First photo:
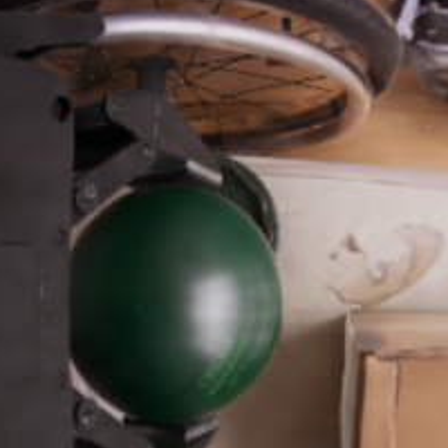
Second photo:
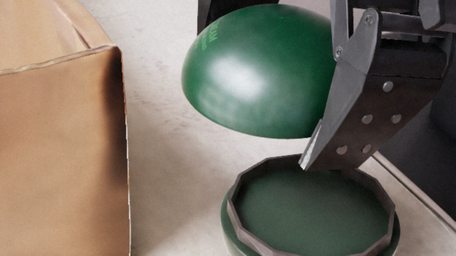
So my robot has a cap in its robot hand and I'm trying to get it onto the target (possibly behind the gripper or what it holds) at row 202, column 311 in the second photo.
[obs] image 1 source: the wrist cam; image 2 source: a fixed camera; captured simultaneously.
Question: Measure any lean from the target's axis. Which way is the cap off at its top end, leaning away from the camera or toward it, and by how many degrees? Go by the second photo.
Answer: Toward the camera, 3°

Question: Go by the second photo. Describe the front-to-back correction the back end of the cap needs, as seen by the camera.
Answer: Leaning away from the camera

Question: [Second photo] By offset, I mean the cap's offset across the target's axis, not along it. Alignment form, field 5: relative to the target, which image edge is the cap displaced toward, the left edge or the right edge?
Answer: Left edge

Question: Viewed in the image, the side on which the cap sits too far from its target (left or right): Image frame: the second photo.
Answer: Left

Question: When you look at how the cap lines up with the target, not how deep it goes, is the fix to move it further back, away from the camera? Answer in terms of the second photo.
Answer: No
